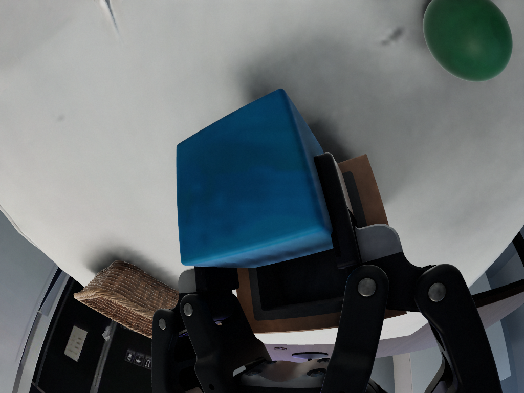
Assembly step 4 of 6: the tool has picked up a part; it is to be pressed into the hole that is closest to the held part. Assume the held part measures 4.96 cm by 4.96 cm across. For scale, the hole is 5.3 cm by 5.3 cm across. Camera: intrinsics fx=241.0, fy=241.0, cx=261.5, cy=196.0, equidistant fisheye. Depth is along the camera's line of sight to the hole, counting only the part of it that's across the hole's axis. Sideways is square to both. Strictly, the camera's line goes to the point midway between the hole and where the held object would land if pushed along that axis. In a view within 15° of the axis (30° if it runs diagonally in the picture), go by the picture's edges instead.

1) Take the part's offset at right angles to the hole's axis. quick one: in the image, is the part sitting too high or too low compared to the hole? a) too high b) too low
a

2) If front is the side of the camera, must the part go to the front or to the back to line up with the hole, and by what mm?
To the front, 15.5 mm.

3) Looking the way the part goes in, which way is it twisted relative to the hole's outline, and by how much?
Counterclockwise, 2°

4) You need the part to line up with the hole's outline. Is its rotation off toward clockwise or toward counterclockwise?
It's off toward counterclockwise.
